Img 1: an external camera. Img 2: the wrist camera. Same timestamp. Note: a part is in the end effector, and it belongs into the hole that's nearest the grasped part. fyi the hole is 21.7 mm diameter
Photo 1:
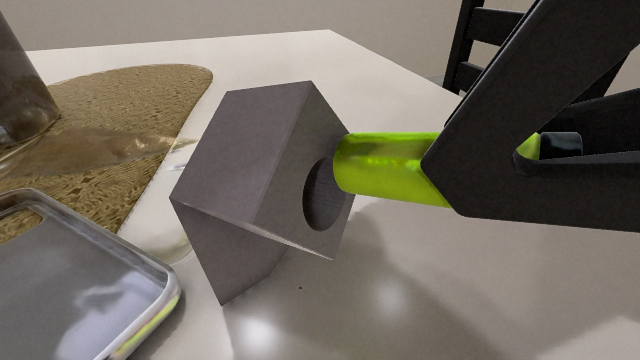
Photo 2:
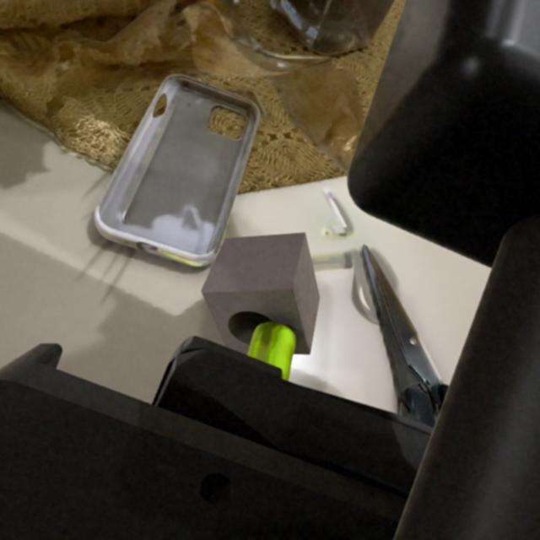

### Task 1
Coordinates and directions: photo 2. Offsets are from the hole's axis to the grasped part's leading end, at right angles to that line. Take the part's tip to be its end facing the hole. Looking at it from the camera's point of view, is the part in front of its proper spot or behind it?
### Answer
front

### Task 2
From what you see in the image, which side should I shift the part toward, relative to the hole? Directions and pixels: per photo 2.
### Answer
The left
